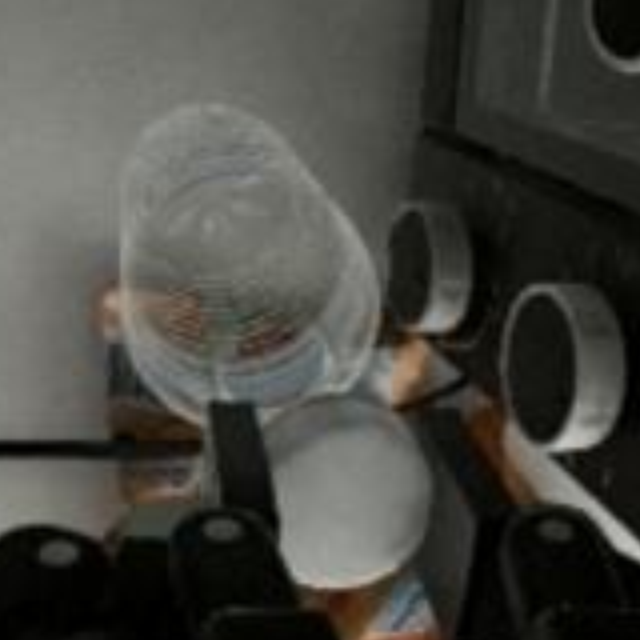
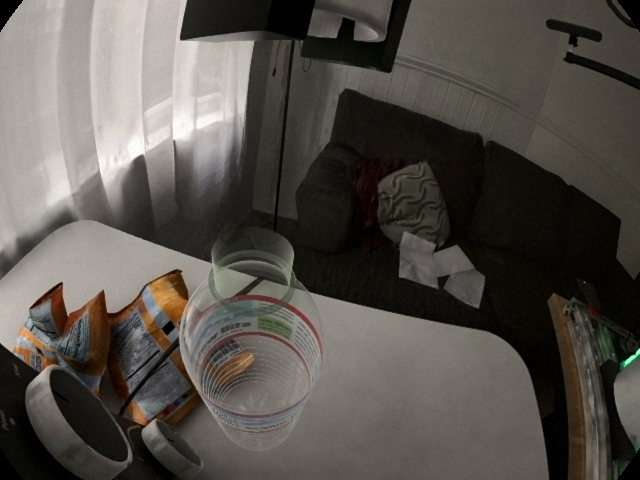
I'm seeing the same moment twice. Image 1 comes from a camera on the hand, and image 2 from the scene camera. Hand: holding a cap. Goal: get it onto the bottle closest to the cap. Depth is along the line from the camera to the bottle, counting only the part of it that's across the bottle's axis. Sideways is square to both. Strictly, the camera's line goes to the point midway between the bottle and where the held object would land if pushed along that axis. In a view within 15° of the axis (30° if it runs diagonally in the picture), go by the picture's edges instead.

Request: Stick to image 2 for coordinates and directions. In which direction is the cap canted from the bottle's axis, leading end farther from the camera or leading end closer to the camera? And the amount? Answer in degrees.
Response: Closer, 1°
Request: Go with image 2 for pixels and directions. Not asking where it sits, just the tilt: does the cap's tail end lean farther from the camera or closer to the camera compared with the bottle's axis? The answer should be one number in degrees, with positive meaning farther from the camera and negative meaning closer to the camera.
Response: 1
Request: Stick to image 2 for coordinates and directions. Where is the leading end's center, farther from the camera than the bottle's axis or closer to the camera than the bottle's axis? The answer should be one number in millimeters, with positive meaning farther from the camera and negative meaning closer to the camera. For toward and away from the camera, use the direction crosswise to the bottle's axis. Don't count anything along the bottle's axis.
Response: -5.7
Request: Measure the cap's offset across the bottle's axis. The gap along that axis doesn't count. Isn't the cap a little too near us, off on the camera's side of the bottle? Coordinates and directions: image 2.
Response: Yes
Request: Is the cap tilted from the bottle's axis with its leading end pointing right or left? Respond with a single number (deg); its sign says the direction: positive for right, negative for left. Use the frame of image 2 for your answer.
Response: 0
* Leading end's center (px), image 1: (332, 475)
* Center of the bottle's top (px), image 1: (271, 362)
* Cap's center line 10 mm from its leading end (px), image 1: (343, 509)
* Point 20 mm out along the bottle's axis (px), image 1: (285, 400)
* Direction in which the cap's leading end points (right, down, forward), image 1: [0.00, -0.34, 0.94]
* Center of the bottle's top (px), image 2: (252, 277)
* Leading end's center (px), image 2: (310, 25)
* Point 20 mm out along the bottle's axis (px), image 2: (253, 225)
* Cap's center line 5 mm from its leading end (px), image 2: (315, 1)
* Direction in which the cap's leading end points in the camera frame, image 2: [-0.17, 0.80, 0.57]
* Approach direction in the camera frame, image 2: [-0.17, 0.79, 0.59]
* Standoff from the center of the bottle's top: 69.0 mm
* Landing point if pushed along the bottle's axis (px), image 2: (274, 292)
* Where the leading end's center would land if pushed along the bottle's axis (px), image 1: (271, 321)
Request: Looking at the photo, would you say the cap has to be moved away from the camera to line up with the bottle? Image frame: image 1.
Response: Yes
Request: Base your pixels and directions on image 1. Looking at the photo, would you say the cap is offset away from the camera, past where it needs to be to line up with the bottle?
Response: No
